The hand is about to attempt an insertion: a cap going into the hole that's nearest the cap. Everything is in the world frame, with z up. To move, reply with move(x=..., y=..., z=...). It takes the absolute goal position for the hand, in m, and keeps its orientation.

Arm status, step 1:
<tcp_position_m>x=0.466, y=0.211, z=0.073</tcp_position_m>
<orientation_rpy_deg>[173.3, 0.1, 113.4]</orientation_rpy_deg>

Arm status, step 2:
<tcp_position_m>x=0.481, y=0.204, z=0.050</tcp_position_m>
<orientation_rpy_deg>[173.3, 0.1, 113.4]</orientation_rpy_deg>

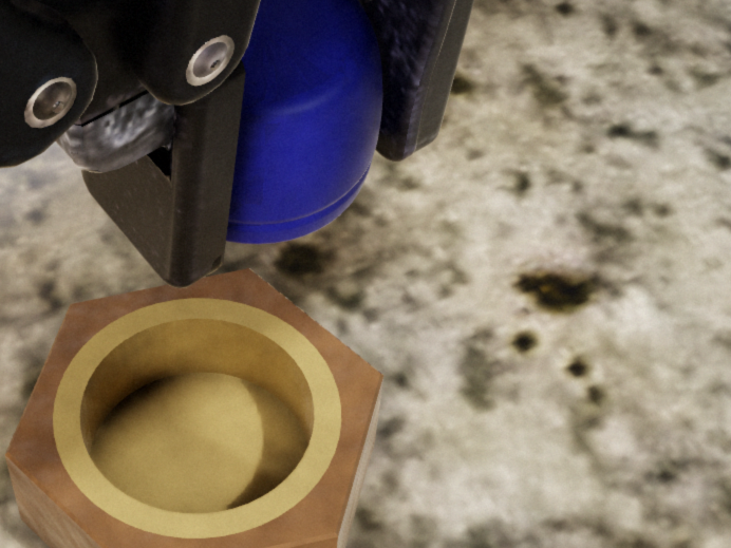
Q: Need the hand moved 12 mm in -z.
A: move(x=0.481, y=0.204, z=0.038)
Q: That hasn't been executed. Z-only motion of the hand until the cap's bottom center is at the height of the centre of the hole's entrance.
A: move(x=0.481, y=0.204, z=0.019)
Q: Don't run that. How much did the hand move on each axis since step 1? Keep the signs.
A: x=0.015, y=-0.007, z=-0.023
